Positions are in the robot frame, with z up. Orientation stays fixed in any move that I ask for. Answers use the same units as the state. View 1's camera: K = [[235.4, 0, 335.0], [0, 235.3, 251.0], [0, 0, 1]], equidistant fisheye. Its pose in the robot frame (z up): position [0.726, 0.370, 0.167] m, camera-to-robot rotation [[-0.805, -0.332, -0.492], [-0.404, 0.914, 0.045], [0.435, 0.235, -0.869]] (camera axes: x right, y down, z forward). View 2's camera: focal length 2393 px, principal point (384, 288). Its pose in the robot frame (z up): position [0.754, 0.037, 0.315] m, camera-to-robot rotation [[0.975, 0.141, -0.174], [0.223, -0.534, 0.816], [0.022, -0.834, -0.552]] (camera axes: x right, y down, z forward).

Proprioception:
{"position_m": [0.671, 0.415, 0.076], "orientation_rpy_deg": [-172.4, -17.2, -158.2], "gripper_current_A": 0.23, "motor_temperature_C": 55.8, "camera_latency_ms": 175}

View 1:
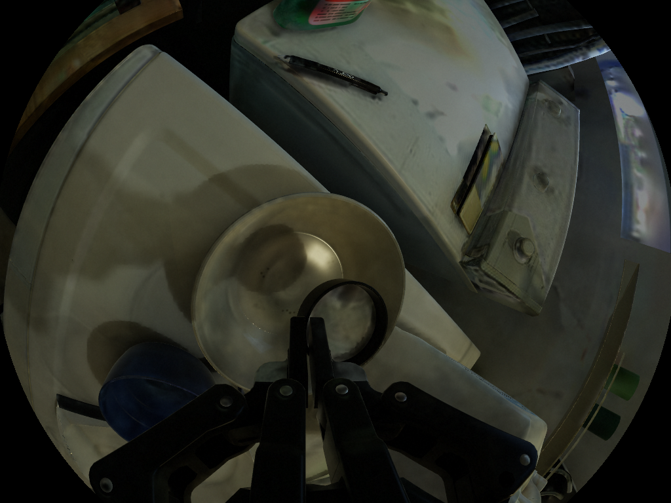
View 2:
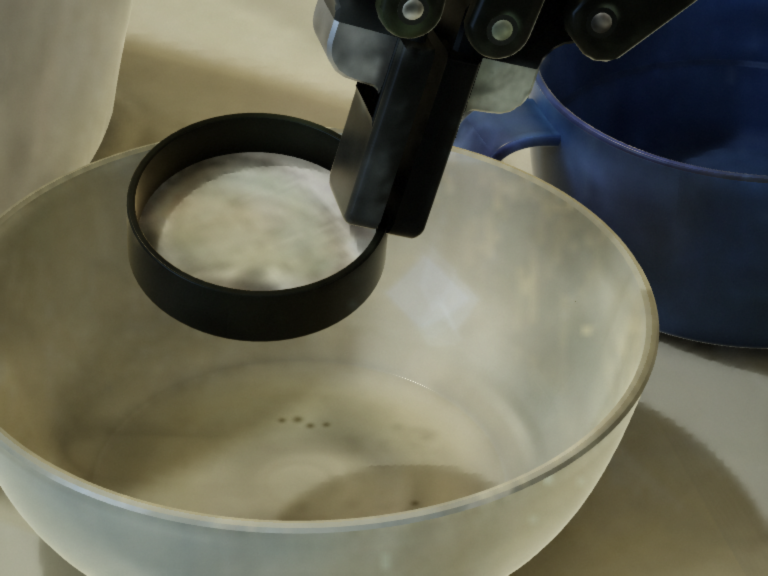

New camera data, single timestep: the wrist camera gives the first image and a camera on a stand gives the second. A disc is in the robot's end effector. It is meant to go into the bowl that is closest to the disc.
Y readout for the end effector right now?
0.415 m
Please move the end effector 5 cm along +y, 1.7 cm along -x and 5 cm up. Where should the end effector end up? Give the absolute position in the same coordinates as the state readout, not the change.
[0.654, 0.465, 0.126]
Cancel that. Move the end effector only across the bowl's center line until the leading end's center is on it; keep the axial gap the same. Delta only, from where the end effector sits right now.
[0.007, 0.005, 0.000]
